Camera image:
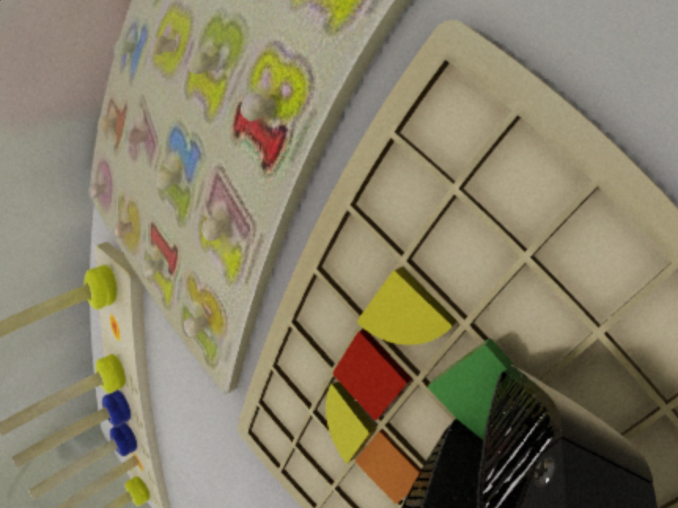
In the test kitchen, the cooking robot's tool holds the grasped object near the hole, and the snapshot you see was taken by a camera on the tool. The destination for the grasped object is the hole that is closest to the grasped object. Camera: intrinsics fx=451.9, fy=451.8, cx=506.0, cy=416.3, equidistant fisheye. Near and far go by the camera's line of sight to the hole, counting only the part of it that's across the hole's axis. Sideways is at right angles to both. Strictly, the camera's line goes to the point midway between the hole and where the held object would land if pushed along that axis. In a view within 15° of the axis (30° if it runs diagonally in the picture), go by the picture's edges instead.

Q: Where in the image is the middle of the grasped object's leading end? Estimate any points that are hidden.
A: (487, 390)

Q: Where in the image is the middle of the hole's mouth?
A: (470, 386)

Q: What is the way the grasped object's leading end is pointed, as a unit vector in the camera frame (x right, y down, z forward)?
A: [0.25, -0.59, 0.77]

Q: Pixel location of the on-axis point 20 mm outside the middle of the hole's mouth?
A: (440, 412)

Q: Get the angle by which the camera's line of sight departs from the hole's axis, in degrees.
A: 37°

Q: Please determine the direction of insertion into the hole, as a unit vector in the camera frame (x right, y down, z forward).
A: [0.39, -0.45, 0.80]

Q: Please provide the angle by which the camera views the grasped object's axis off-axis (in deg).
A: 38°

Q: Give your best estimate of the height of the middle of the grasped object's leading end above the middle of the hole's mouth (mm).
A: 6 mm

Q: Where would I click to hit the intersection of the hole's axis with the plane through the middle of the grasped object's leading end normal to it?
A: (462, 393)

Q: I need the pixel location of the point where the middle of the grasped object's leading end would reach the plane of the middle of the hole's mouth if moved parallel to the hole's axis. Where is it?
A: (495, 383)

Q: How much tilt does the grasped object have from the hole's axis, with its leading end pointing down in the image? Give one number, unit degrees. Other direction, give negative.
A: -11

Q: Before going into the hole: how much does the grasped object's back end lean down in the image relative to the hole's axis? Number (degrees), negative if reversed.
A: 11

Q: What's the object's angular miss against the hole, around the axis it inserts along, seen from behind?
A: 10 degrees clockwise

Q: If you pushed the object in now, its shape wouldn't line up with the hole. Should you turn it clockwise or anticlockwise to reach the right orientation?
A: Turn it anticlockwise.

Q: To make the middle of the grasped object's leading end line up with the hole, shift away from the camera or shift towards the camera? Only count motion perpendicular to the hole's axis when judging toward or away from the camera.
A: away

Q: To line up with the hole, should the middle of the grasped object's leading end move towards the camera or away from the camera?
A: away

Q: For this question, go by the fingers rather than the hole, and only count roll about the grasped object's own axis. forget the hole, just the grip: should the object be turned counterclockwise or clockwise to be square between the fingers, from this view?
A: counterclockwise

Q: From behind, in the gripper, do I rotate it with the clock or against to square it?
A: against
